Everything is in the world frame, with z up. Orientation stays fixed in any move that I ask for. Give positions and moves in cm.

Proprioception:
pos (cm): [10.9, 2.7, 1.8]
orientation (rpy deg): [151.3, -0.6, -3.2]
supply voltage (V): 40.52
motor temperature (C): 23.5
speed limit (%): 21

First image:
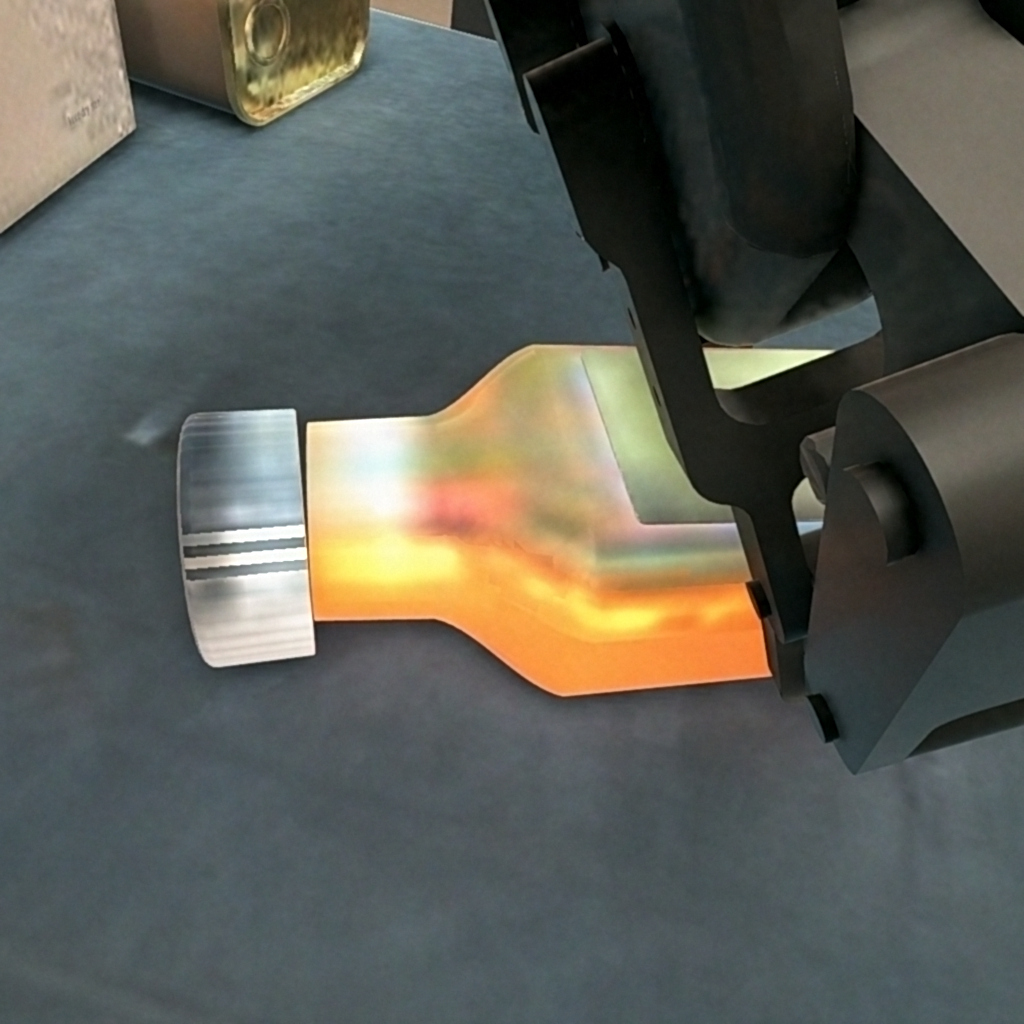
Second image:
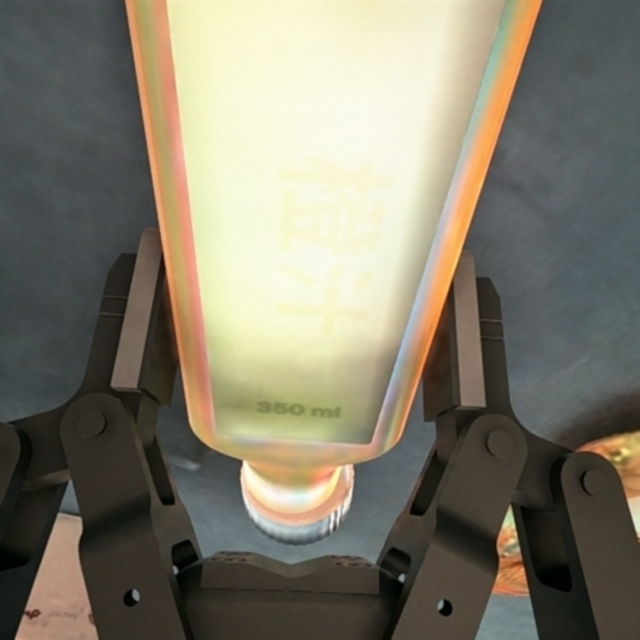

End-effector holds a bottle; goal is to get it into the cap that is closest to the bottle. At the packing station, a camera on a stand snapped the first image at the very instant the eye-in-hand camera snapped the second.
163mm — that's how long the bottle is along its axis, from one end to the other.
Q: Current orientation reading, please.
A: [151.3, -0.6, -3.2]
